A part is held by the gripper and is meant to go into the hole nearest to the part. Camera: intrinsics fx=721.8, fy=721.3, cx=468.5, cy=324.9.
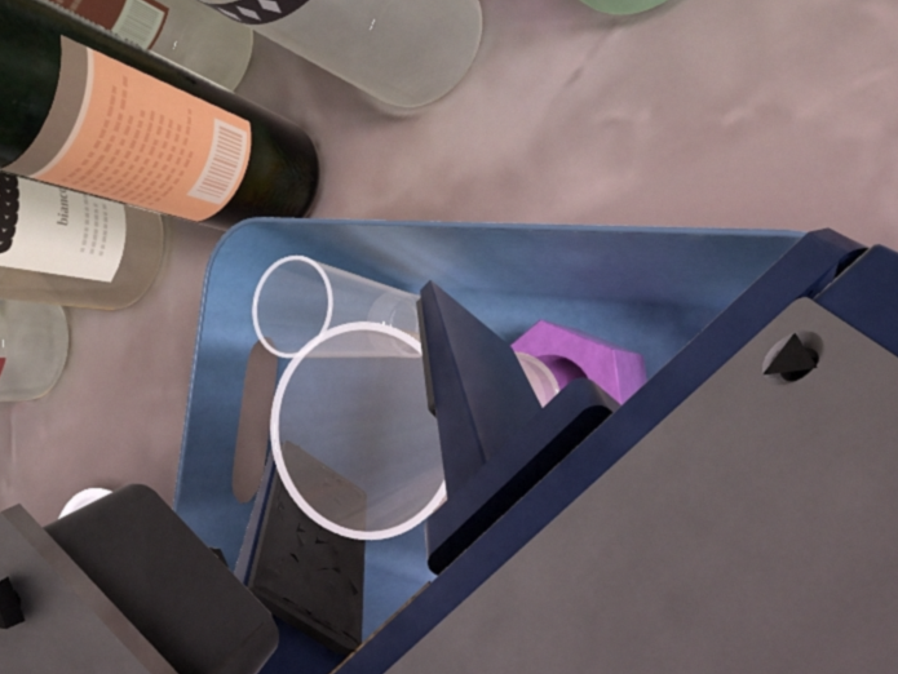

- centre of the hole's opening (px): (549, 401)
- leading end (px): (513, 401)
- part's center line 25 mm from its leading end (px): (488, 405)
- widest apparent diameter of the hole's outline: 94 px
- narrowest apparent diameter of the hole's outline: 86 px
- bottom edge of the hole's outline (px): (550, 448)
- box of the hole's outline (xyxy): [507, 354, 594, 448]
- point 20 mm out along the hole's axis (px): (528, 401)
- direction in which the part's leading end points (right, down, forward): [0.37, 0.04, 0.93]
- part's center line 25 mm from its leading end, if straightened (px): (480, 401)
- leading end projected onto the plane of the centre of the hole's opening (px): (548, 400)
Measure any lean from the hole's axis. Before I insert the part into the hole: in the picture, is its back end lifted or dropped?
Dropped
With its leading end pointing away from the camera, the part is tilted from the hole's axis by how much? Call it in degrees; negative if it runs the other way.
6.6
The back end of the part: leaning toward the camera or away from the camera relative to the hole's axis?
toward
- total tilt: 7.3°
